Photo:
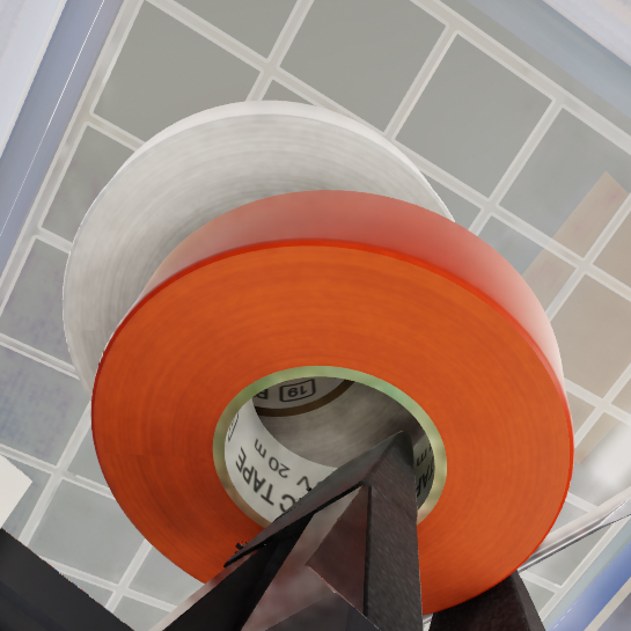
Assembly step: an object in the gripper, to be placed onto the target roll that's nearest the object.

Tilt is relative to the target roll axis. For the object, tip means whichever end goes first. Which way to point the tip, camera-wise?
Away from the camera.
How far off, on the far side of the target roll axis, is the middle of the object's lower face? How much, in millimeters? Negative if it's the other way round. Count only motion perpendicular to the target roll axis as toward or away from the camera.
8.8
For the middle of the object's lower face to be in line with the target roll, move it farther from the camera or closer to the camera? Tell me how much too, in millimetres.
8.8 mm closer
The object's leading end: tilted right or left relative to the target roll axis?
right
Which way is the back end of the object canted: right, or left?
It's canted left.
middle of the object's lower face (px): [343, 396]
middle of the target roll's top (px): [277, 329]
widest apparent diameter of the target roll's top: 418 px
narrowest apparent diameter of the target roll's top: 384 px
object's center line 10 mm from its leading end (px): [336, 430]
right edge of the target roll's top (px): [480, 312]
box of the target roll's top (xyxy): [61, 114, 478, 499]
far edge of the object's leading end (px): [358, 550]
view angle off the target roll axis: 22°
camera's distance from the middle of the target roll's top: 14.8 cm
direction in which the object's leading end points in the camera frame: [0.07, -0.56, 0.82]
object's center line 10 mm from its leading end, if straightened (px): [348, 423]
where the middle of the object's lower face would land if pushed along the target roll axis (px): [339, 368]
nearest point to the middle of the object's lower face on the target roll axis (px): [277, 355]
